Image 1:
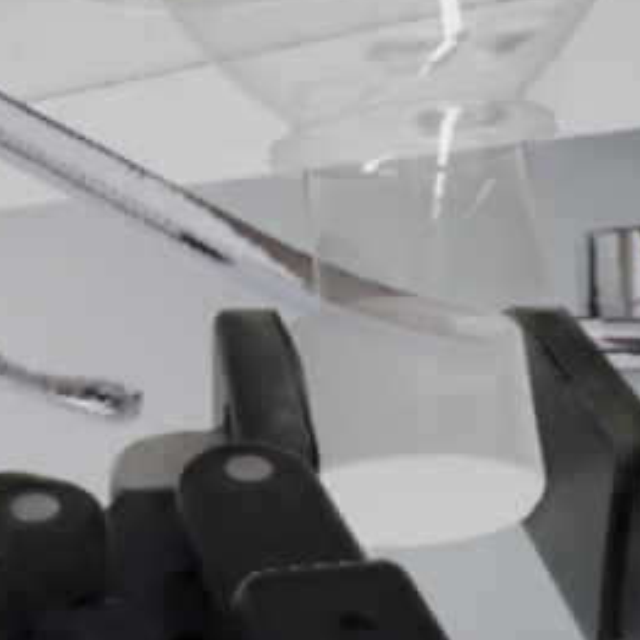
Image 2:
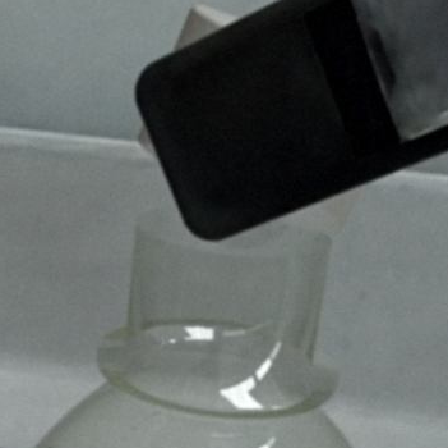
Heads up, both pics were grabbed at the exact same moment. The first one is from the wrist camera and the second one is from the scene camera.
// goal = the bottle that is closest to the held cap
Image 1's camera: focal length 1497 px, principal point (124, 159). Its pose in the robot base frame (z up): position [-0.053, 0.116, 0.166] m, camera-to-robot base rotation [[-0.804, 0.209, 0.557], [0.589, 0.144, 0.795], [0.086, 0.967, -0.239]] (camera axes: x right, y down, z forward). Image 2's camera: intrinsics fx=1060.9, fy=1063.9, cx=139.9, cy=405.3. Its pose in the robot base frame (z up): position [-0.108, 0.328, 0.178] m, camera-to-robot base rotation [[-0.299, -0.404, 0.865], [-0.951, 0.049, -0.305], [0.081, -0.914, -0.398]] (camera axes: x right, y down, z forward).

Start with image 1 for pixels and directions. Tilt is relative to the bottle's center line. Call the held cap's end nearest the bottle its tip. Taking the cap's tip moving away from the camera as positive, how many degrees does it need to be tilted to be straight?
-18°

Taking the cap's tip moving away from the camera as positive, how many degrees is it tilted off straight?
18°

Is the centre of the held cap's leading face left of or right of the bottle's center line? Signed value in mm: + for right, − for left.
-5.4

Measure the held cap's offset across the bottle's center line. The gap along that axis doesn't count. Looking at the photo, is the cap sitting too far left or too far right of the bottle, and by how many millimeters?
Too far left, 5.4 mm

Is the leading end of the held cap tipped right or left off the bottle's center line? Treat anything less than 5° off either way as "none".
none
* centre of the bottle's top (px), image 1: (412, 153)
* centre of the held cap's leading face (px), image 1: (390, 353)
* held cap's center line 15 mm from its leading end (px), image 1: (404, 482)
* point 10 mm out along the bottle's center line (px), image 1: (423, 238)
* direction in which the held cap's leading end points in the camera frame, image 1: [-0.01, -0.85, 0.52]
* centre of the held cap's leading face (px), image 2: (240, 181)
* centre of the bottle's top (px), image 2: (218, 355)
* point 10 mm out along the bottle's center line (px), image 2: (226, 284)
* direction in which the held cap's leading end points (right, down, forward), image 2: [-0.39, 0.83, 0.39]
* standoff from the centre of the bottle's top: 22.7 mm
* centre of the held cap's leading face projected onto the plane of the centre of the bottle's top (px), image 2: (221, 342)
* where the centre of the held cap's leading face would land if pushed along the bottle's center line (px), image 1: (365, 159)
